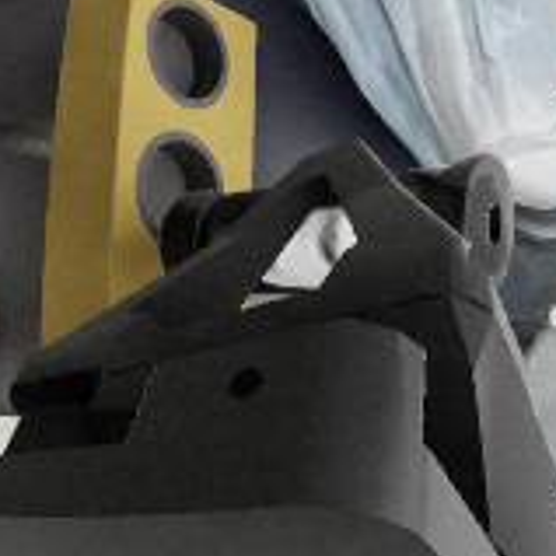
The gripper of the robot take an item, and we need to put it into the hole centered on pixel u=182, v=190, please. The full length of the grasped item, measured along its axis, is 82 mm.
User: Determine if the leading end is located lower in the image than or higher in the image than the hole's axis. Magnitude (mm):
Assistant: 15.9 mm lower
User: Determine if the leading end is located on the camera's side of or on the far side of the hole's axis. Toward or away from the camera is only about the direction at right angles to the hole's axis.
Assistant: camera's side
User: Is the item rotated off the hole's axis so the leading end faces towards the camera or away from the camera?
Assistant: away
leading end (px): [198, 245]
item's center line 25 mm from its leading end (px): [269, 241]
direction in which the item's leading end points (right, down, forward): [-0.74, 0.07, 0.67]
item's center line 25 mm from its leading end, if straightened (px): [273, 240]
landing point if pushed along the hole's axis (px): [145, 248]
